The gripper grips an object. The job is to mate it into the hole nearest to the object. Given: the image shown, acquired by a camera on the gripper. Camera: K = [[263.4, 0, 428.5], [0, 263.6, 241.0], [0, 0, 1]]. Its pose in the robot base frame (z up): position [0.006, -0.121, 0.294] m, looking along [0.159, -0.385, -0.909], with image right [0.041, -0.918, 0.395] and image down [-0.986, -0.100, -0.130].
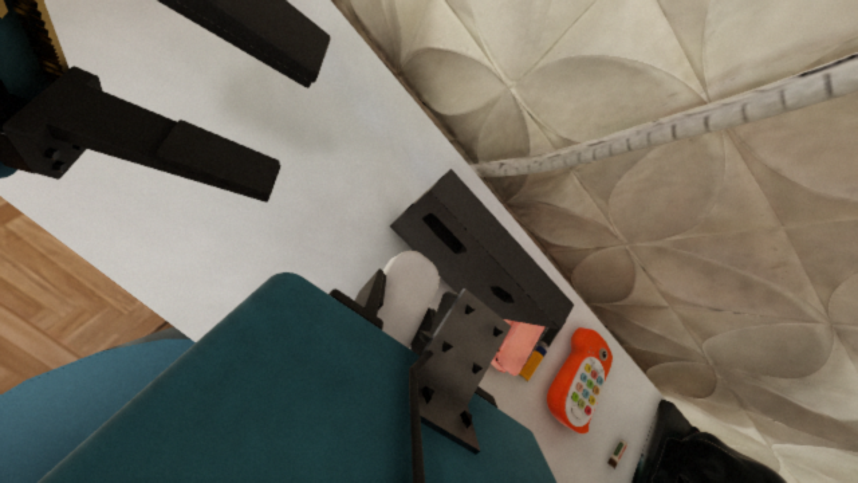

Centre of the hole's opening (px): [444, 234]
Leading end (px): [421, 259]
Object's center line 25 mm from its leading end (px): [407, 285]
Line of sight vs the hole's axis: 65.1 deg
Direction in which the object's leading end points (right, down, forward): [0.42, -0.74, 0.53]
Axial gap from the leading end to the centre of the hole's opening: 30.5 mm
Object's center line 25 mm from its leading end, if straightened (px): [401, 282]
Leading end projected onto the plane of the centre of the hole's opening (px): [444, 234]

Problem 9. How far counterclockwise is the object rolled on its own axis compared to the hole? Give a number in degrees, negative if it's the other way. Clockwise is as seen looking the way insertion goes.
-1.8

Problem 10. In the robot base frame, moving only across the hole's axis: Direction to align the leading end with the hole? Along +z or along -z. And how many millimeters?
Hard to tell from this view: somewhere between 8.0 mm -z and 3.0 mm +z. I'd look again from closer, or from another side.

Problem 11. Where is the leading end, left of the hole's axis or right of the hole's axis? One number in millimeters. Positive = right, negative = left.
-0.3

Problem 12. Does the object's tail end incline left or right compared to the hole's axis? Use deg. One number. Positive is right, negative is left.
10.7

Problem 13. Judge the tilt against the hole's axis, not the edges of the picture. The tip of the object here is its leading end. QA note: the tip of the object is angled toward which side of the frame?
Left

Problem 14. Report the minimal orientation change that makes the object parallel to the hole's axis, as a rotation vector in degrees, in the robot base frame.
[-8, -10, -8]

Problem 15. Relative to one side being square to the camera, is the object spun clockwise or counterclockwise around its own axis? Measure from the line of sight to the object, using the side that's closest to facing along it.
Clockwise

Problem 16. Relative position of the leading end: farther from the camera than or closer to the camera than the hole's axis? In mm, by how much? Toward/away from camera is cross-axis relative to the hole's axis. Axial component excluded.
Can't tell exactly from this view: somewhere between 5.0 mm closer and 7.0 mm farther. A closer look or another angle would help.

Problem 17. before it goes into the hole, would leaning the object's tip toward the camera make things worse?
no

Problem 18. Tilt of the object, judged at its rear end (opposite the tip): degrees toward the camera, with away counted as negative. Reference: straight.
10.7°
